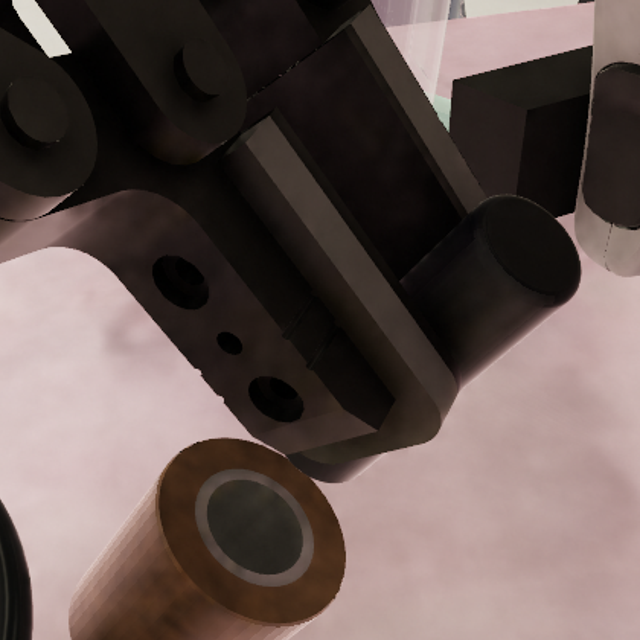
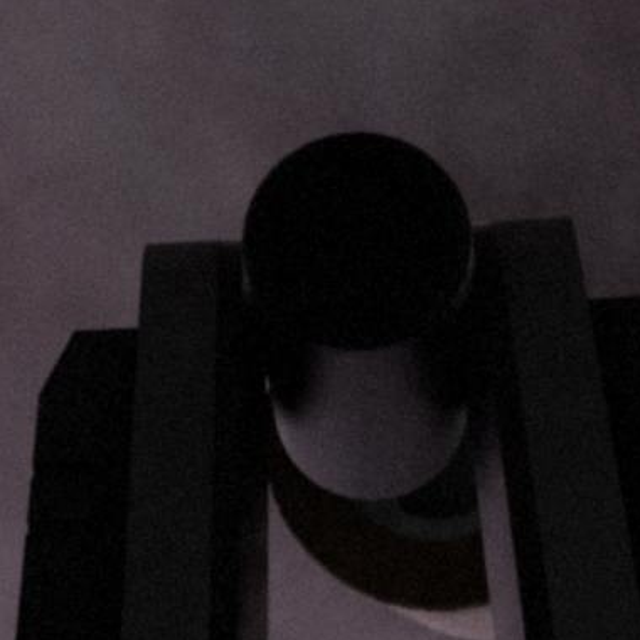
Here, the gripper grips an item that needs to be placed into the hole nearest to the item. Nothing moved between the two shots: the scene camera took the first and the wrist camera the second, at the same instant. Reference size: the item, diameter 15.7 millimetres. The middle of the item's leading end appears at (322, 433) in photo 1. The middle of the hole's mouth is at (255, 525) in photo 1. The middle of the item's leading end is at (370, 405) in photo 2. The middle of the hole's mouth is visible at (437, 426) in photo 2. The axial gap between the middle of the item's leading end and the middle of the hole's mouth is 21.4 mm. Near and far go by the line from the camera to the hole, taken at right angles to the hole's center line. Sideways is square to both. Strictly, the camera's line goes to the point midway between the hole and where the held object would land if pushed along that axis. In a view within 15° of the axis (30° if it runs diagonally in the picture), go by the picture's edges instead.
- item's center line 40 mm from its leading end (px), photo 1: (509, 265)
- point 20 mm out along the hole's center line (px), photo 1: (323, 457)
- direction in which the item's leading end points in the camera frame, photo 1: [-0.36, 0.37, 0.86]
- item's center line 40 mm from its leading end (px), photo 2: (357, 251)
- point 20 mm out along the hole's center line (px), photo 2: (401, 382)
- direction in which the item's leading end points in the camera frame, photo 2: [0.08, 0.28, 0.96]
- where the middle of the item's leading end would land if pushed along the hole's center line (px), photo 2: (412, 450)
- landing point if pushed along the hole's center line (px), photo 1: (251, 508)
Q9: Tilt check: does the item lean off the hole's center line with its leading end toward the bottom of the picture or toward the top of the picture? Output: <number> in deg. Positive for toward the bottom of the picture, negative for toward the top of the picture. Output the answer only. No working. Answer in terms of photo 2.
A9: 2
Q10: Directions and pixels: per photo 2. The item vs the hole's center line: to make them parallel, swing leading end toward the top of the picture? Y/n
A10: yes
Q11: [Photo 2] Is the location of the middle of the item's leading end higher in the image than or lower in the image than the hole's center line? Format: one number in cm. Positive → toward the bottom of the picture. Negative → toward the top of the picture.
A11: 0.21
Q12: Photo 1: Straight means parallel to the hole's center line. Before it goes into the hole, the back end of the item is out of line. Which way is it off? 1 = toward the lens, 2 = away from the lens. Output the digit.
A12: 1
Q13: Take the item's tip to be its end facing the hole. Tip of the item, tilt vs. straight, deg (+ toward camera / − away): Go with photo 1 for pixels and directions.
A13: -9°
